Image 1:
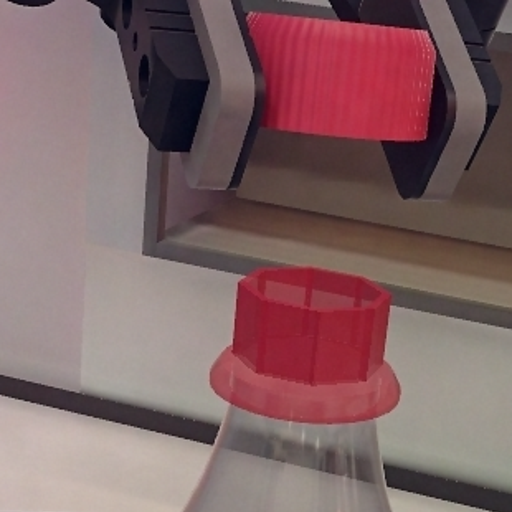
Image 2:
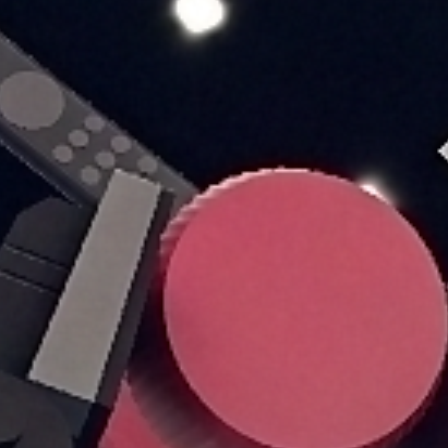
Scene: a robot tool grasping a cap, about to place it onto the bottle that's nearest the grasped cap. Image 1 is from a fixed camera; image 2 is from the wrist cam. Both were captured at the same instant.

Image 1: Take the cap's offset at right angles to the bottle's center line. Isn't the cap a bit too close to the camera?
Yes
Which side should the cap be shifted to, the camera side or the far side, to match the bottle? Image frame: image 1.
The far side, 1.6 mm.
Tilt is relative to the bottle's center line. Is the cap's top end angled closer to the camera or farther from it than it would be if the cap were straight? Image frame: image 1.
It's angled farther from the camera.
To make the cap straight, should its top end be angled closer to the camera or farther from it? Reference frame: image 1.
It should be angled closer to the camera.
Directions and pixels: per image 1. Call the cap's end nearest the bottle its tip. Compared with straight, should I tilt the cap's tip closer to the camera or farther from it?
Farther from the camera.
